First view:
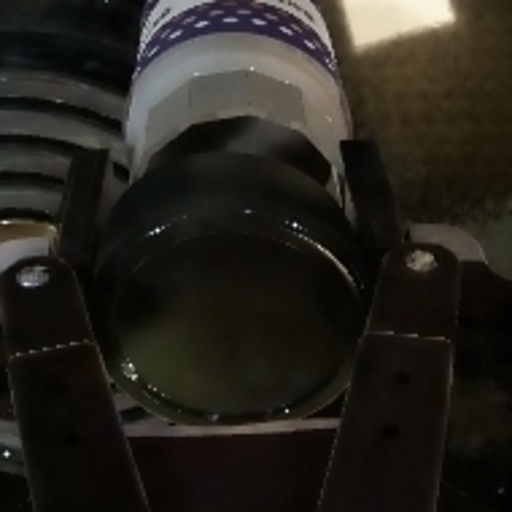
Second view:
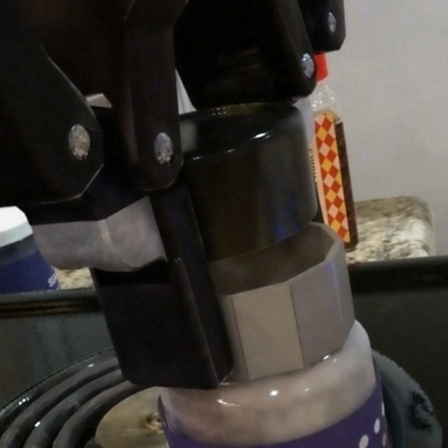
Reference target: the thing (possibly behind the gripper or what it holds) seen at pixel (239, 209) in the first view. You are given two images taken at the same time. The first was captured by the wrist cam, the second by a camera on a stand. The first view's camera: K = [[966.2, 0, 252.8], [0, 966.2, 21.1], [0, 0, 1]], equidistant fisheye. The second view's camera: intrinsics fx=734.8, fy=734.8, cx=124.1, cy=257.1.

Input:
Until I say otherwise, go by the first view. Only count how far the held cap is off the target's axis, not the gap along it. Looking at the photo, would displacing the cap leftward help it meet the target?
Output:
No

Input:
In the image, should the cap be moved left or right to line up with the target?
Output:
Right

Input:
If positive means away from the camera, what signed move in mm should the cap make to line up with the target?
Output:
-8.1 mm

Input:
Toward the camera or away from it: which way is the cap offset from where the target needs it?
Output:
Away

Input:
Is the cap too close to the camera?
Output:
No.
